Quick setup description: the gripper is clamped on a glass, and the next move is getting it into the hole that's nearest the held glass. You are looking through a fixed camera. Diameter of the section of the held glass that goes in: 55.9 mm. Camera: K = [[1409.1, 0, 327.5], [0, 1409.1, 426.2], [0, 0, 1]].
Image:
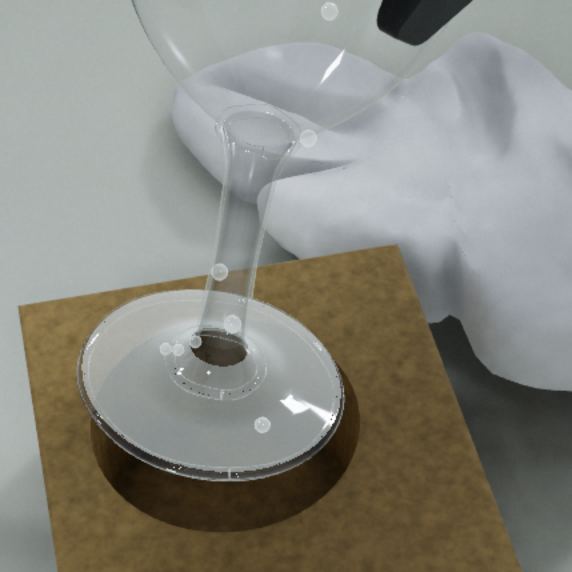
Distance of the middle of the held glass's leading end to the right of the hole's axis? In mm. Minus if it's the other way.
-2
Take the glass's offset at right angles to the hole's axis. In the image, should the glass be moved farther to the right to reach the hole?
Yes
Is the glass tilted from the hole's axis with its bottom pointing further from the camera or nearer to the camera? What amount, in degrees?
nearer, 7°
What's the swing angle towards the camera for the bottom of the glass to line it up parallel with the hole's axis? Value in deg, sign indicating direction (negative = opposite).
-7
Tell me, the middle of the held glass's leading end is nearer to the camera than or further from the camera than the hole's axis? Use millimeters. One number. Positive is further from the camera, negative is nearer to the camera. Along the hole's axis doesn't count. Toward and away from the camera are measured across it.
2
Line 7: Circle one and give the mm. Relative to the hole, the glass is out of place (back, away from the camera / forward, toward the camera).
Back, away from the camera, 2 mm
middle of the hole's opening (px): (225, 419)
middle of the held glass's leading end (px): (211, 385)
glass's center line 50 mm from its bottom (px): (249, 191)
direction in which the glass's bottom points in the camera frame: [-0.20, 0.69, 0.69]
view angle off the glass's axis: 47°
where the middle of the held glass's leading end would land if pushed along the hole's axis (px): (213, 411)
